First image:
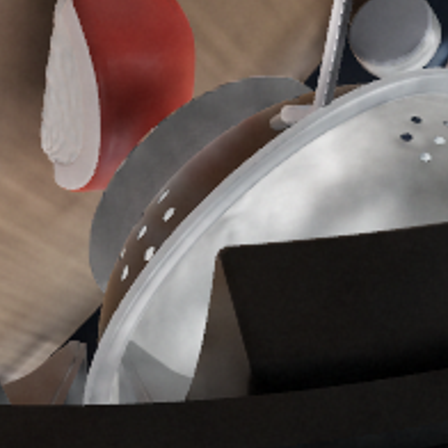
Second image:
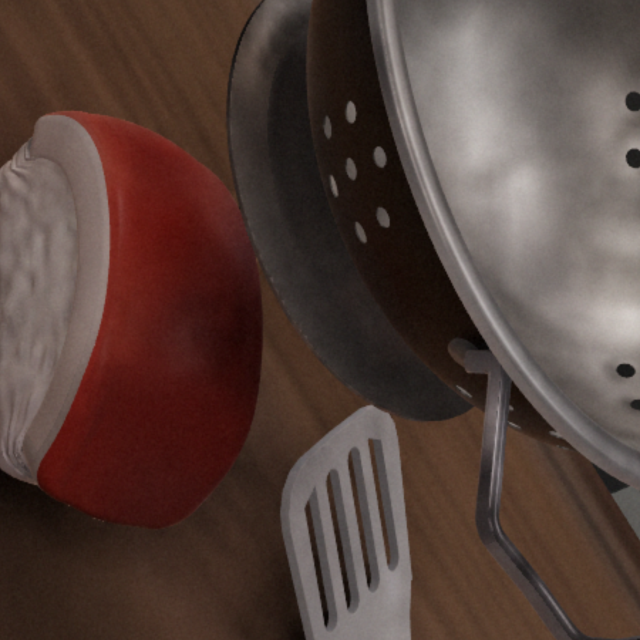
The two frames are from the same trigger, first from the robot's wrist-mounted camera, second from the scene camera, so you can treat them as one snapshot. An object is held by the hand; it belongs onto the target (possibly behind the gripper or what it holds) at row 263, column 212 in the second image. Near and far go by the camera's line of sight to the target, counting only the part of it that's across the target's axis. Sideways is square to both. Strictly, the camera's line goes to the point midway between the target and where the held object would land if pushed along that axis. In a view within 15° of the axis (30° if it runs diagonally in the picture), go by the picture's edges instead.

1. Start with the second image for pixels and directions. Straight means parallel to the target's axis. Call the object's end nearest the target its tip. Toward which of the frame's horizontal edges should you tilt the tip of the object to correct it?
Toward the bottom edge
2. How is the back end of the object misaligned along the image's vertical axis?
Tilted down
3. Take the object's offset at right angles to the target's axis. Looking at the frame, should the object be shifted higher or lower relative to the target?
Higher
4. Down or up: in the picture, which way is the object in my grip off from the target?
down
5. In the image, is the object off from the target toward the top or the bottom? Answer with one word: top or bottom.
bottom
